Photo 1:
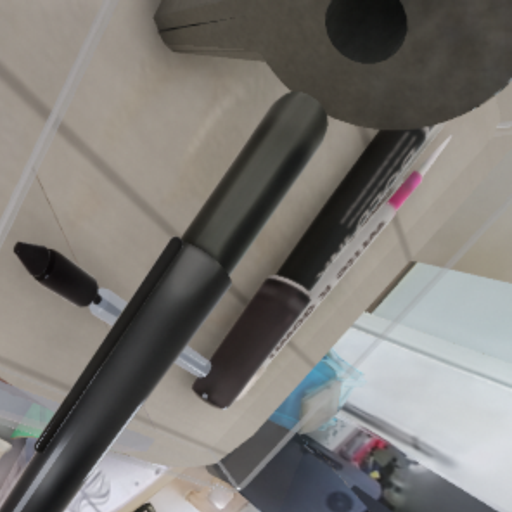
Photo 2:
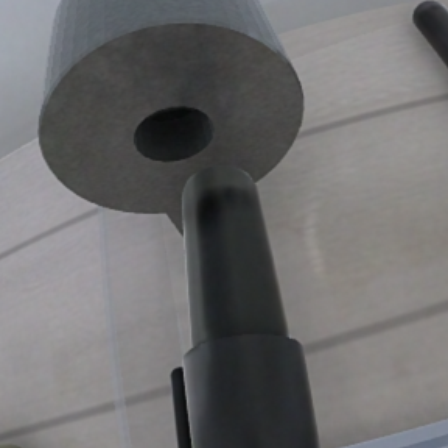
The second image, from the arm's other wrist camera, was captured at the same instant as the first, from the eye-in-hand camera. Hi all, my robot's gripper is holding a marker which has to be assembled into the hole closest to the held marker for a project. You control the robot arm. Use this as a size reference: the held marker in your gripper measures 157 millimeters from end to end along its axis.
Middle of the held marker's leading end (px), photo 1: (304, 112)
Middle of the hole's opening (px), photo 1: (364, 26)
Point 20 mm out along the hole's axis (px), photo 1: (277, 152)
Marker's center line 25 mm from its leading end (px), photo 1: (220, 234)
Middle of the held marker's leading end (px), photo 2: (218, 182)
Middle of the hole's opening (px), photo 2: (174, 135)
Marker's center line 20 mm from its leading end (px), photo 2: (231, 282)
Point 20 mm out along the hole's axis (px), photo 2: (189, 225)
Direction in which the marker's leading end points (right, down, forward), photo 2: [-0.14, -0.92, 0.36]
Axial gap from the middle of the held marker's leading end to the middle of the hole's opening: 10 mm
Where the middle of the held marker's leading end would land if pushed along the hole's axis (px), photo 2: (209, 144)
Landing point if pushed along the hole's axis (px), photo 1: (343, 55)
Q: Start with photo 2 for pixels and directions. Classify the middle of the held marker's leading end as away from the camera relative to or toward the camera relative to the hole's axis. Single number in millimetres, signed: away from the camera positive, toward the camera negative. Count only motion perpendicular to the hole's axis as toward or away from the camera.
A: 4
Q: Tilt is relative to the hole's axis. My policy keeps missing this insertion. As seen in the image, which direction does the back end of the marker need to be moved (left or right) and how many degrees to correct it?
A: Right, 4.0 degrees
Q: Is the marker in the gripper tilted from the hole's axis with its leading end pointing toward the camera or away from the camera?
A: Away
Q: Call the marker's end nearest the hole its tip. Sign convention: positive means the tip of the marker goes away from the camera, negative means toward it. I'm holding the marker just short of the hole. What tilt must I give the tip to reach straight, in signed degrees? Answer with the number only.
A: -2.3
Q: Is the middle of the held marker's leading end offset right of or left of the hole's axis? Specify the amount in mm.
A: 6 mm right
